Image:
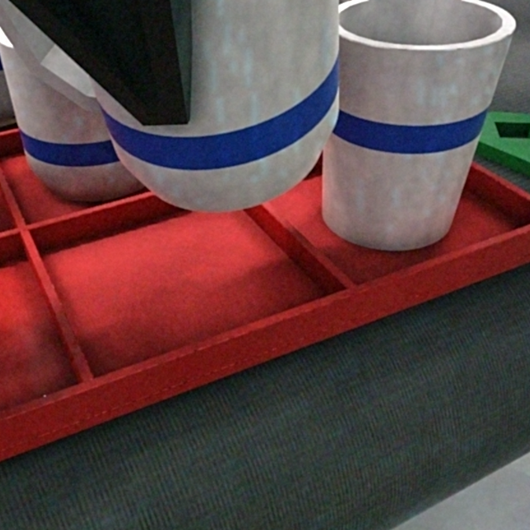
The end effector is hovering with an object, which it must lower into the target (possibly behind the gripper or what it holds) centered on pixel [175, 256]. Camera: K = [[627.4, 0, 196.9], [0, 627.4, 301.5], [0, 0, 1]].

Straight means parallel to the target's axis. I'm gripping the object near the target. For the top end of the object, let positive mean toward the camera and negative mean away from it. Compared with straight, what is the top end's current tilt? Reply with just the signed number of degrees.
12
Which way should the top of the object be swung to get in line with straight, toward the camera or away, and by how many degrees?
Away from the camera, 12°
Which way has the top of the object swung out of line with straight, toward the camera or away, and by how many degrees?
Toward the camera, 12°
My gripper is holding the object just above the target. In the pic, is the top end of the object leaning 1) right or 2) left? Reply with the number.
2
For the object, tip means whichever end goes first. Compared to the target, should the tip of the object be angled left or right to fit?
Left.
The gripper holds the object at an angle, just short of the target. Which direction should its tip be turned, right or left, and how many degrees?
Left, 8 degrees
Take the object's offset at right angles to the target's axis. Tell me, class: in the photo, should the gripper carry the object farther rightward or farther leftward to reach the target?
It should carry it farther leftward.
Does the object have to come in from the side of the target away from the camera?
No
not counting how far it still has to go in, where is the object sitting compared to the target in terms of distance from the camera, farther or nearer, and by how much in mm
nearer, 6.5 mm
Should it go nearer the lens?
No
